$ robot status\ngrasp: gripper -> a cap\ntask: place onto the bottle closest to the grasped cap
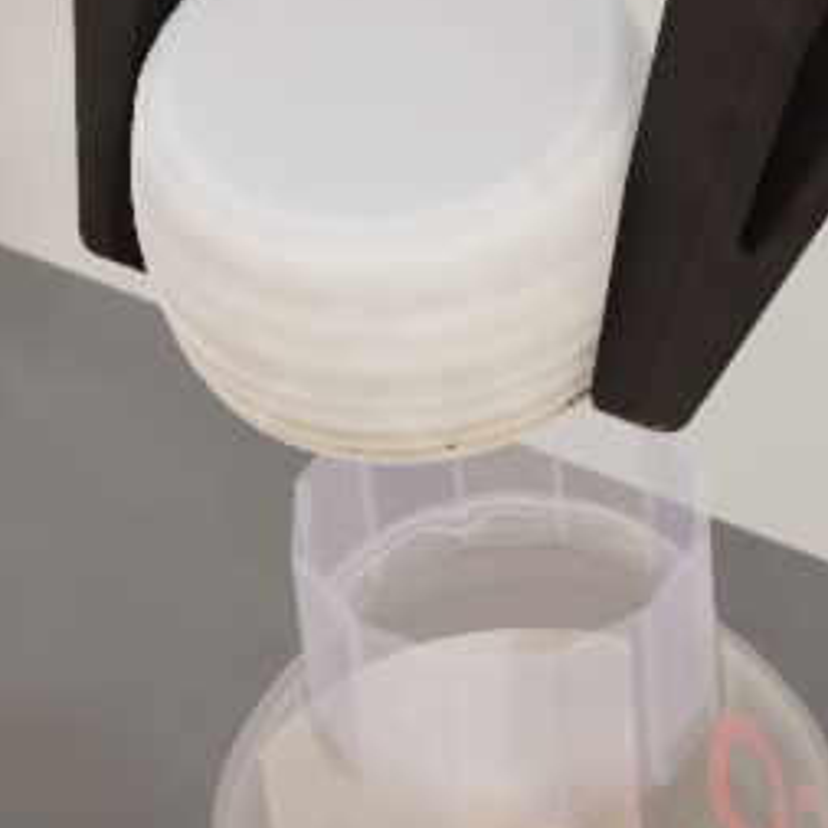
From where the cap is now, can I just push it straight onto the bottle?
Not yet. Swing the cap's upper end 2° right and 2° away from the camera, pivoting on its bottom. Shift the cap 4.9 mm right and 4.3 mm away from the camera. Then guide it straight on.
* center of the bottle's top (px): (499, 512)
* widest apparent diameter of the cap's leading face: 483 px
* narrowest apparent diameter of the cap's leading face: 343 px
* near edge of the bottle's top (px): (515, 669)
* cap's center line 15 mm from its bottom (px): (399, 153)
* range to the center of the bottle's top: 41.8 cm
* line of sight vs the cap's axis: 44°
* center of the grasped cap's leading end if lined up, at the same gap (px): (476, 244)
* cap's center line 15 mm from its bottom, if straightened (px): (405, 147)
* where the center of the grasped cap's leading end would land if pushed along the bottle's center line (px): (445, 553)
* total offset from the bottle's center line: 6.5 mm
